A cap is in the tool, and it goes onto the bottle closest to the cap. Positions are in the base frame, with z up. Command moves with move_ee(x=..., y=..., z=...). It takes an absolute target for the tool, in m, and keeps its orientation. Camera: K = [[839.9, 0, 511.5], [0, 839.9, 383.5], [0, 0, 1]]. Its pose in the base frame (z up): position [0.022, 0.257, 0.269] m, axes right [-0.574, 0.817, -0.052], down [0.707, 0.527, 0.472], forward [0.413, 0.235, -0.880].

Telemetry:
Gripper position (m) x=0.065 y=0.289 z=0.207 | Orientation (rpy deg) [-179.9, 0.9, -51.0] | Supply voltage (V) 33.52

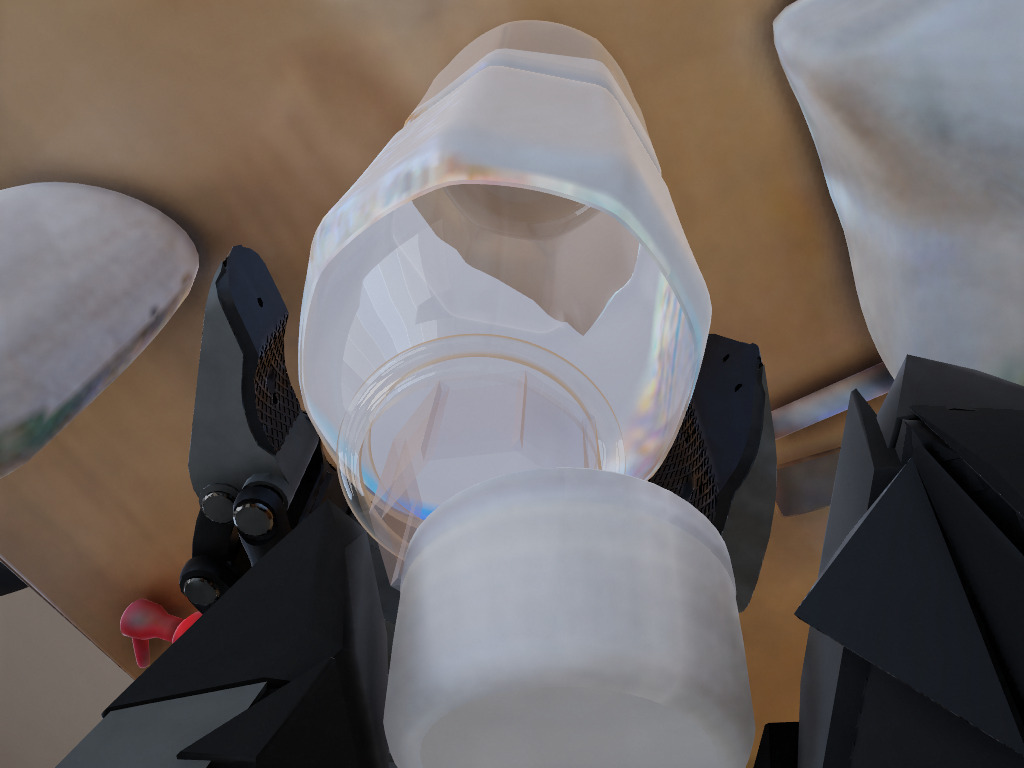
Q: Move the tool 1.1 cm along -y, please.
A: move_ee(x=0.065, y=0.278, z=0.207)
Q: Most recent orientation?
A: [-179.9, 0.9, -51.0]
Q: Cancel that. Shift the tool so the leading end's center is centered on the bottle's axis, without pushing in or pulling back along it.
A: move_ee(x=0.070, y=0.283, z=0.207)
